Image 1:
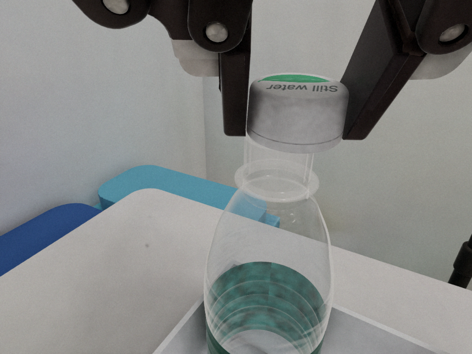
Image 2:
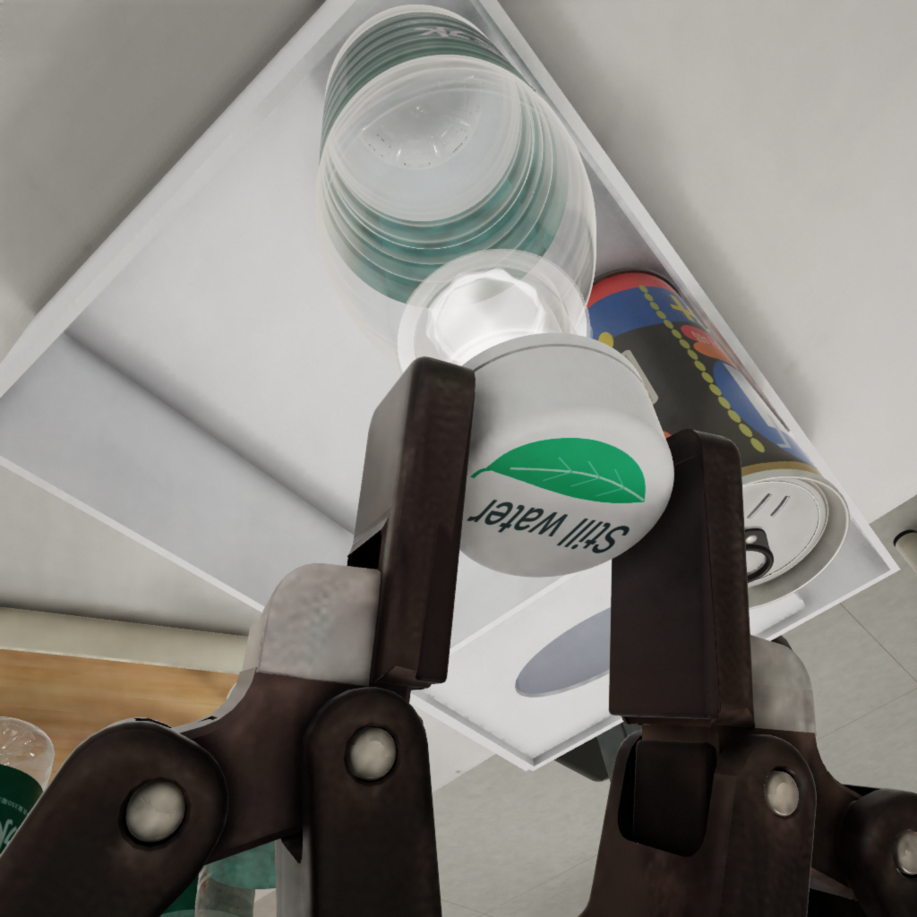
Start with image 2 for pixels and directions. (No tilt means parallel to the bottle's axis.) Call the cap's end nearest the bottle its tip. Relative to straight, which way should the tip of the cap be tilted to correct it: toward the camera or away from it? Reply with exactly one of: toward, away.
away
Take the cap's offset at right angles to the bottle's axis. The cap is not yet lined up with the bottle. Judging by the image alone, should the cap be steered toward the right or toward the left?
Toward the left
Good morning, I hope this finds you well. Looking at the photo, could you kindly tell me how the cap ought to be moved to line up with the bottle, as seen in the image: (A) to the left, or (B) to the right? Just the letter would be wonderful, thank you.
A
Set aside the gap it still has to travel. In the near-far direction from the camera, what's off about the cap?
It's too far from the camera.
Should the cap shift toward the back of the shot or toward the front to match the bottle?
Toward the front
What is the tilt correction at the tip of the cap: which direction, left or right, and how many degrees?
Left, 2.3°
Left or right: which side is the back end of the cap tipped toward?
Left
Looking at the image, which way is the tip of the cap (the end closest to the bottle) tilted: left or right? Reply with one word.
right
